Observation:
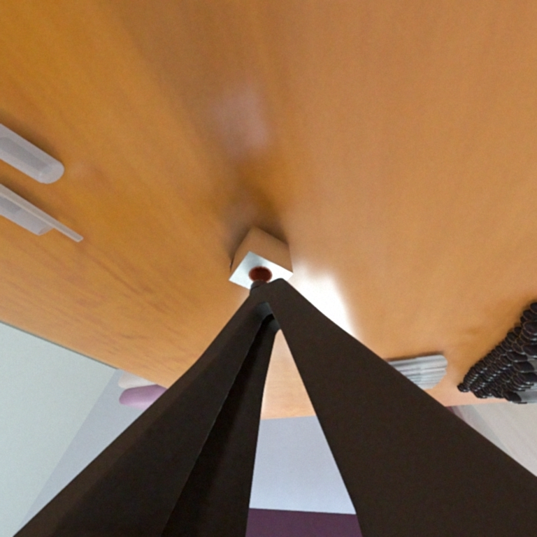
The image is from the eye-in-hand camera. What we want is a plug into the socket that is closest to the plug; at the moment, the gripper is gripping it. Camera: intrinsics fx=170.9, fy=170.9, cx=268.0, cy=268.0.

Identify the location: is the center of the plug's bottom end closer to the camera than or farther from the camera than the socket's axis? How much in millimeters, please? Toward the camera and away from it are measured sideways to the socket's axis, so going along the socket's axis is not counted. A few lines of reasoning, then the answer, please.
Leading end at (260, 286), socket at (260, 275)
Gap along the axis ≈ 3.3 mm
Pushed straight in, it lands at (260, 281)
Its miss has a component of 6.2 px farther from the camera
Scale that way ≈ 1.53 px/mm
Offset = 6.2 / 1.53 = 4.1 mm
Answer: 4.1 mm farther
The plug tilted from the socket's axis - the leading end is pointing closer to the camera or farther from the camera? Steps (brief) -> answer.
Leading end at (260, 286)
10 mm back along its center line: (259, 300)
If it were straight, that would be at (259, 303)
The difference has a component of 2.6 px closer to the camera
At about 1.52 px/mm, that's 2.6 / 1.52 = 1.7 mm
Its tail end leans asin(1.7 / 10) = 10° that way, so its leading end points farther from the camera
Answer: farther
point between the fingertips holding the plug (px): (272, 289)
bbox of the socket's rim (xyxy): [250, 267, 270, 282]
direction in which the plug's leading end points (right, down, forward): [0.00, -0.51, 0.86]
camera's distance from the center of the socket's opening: 8.0 cm
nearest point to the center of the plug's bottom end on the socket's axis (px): (260, 280)
